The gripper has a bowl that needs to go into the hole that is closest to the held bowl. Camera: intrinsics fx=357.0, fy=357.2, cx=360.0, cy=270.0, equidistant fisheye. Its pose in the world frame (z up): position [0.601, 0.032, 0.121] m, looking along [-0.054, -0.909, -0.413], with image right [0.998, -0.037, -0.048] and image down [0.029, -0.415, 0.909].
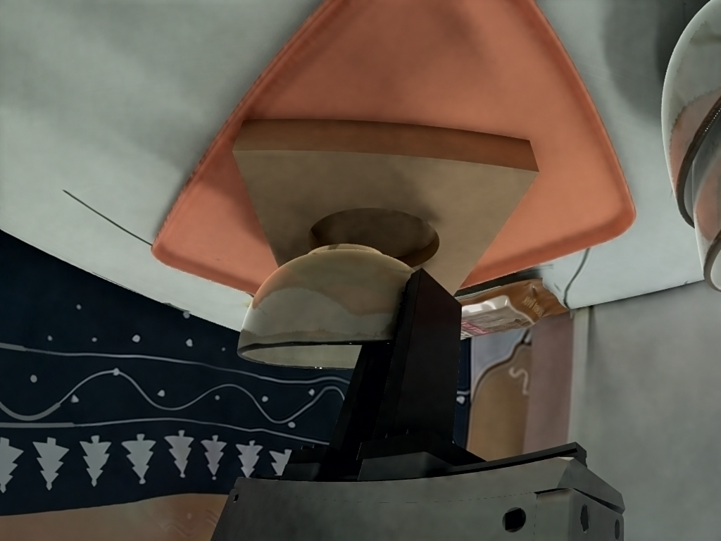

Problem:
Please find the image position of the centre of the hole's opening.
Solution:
[373, 245]
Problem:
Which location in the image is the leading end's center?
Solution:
[344, 260]
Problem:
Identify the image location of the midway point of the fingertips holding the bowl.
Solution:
[420, 300]
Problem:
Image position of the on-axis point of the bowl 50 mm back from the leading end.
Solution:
[345, 346]
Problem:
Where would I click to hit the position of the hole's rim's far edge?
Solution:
[369, 272]
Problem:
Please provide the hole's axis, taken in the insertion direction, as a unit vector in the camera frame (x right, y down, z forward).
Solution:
[0.05, -0.91, 0.41]
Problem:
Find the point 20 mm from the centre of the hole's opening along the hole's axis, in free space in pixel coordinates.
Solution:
[372, 277]
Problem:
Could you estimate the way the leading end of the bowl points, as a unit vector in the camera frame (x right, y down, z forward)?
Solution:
[-0.02, -0.94, 0.35]
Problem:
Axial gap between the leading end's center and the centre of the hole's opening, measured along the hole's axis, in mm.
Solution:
7.4 mm
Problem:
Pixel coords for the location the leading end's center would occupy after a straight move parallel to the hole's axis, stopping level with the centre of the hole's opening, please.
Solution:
[345, 248]
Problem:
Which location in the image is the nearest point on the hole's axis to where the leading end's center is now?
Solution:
[372, 256]
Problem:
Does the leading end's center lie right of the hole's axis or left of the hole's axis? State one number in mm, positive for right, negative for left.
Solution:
-15.9
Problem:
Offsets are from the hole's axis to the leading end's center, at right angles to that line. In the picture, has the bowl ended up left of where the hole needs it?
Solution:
Yes
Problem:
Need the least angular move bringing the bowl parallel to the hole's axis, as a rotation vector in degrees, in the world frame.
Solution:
[-4, -4, 0]
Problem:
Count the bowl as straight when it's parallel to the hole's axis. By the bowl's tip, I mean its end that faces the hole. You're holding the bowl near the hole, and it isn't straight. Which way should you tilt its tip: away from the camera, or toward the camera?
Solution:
away
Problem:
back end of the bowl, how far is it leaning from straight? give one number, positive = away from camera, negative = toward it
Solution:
+3.7°
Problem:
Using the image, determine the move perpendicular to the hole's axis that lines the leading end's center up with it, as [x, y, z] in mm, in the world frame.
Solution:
[16.3, 5.1, 0.0]
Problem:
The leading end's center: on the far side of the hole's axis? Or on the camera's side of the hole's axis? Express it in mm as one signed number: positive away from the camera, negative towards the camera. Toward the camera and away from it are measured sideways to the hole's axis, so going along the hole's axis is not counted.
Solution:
6.2
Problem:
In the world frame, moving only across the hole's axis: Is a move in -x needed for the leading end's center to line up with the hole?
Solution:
no
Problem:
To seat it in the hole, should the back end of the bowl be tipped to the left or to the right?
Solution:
left
